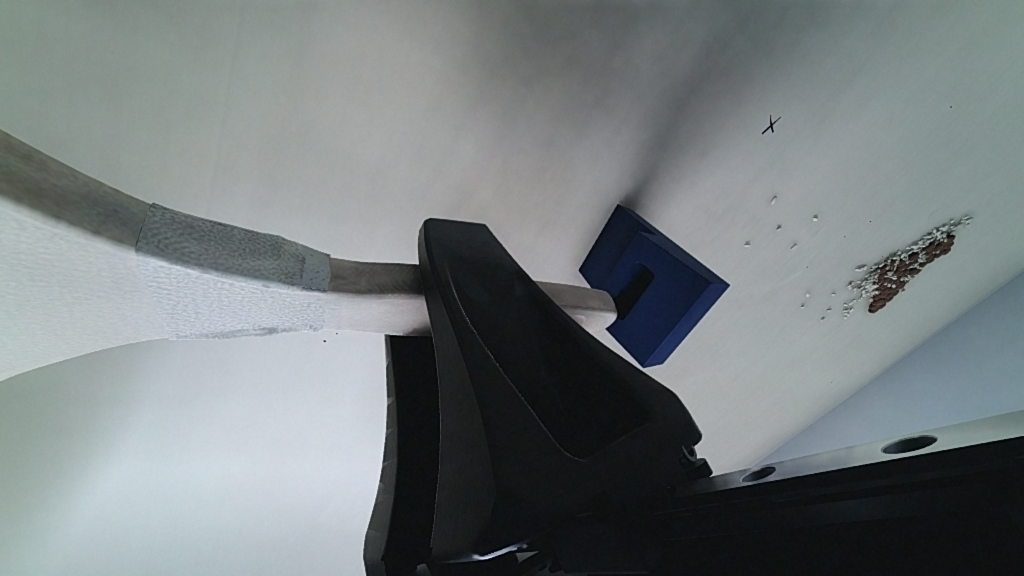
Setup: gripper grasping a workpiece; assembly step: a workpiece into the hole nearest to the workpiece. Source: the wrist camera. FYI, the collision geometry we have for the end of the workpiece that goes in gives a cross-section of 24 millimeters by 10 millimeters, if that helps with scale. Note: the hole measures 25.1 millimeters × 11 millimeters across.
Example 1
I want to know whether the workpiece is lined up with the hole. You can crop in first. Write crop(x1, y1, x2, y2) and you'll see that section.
crop(510, 240, 700, 430)
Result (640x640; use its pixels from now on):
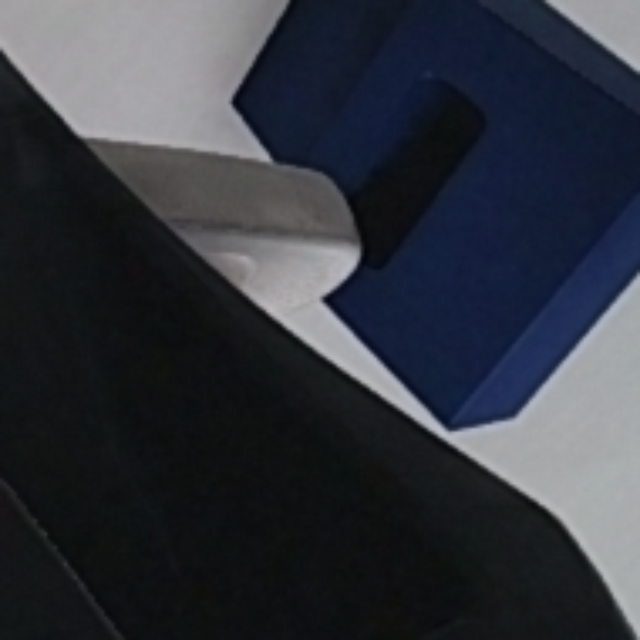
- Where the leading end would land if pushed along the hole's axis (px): (375, 258)
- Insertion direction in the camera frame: [0.78, 0.03, 0.63]
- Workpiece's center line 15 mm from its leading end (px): (226, 253)
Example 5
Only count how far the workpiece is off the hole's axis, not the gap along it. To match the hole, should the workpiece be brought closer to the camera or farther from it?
Closer
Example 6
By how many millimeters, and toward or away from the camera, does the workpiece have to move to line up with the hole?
3.7 mm toward the camera.
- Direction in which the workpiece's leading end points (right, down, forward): [0.81, 0.11, 0.58]
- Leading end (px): (314, 261)
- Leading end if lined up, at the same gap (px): (339, 170)
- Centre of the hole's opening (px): (400, 173)
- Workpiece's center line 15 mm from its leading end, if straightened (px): (232, 264)
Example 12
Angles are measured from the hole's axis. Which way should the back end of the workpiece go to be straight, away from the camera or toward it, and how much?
Toward the camera, 3 degrees.
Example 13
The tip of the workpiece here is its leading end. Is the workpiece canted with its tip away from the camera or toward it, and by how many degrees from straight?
Tip toward the camera, 3°
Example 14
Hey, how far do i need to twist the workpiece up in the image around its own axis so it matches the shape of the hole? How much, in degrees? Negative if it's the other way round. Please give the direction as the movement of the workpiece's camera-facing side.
+20
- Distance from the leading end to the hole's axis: 11.3 mm
